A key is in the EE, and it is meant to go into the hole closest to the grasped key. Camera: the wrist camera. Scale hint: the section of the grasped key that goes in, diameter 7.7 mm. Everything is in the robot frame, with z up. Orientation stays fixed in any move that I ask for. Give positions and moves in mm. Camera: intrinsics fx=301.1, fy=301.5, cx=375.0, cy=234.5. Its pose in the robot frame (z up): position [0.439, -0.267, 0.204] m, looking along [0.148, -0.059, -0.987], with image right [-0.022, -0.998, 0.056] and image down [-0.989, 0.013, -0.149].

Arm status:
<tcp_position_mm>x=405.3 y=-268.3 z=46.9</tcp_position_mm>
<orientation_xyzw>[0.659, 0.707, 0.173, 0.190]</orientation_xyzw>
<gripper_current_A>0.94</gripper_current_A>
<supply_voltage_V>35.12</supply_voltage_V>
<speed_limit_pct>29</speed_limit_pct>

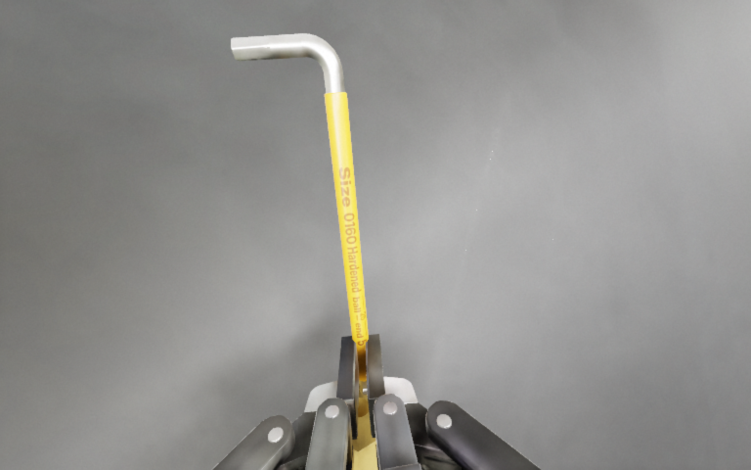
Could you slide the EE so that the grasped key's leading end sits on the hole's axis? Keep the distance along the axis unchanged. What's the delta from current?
x=-3.9 y=3.9 z=6.8
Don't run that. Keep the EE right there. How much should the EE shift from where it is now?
x=0.0 y=0.0 z=0.0
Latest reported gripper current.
0.94 A
